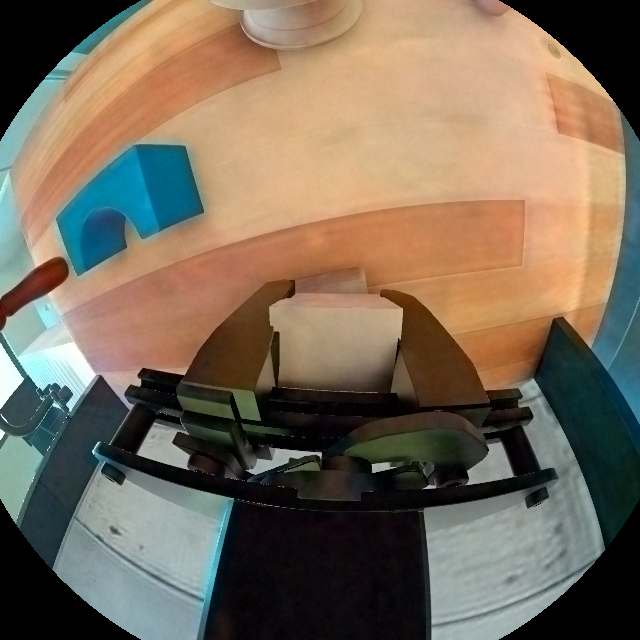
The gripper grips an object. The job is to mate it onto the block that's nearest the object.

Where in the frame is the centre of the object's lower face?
(335, 336)
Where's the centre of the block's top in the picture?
(330, 323)
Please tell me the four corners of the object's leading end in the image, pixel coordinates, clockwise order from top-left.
(291, 293), (380, 294), (375, 375), (292, 373)
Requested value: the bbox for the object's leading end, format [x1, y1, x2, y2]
[291, 293, 380, 375]
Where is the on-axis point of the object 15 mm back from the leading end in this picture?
(335, 350)
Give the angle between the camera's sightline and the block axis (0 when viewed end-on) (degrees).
34
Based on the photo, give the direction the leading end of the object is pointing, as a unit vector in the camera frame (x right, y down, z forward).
[0.06, -0.20, 0.98]
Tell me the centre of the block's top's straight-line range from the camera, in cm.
9.1 cm
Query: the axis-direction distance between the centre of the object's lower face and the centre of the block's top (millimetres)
7.3
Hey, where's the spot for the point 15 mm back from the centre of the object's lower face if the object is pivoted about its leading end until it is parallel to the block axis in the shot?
(333, 366)
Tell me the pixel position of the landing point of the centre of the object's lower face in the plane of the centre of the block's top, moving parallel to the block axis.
(335, 324)
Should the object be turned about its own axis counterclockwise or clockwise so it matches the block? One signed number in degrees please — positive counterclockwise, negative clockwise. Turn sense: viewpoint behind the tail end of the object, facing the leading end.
12
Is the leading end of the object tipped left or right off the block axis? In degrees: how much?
0°
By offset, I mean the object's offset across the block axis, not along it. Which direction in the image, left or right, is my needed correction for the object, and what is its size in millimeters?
Left, 2.0 mm
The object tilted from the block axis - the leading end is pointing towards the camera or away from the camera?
away
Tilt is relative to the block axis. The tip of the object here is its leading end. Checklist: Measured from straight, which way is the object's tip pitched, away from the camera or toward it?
The tip is pitched 21° away from the camera.
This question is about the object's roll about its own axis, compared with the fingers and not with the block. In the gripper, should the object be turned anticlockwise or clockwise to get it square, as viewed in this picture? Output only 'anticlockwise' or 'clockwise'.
clockwise
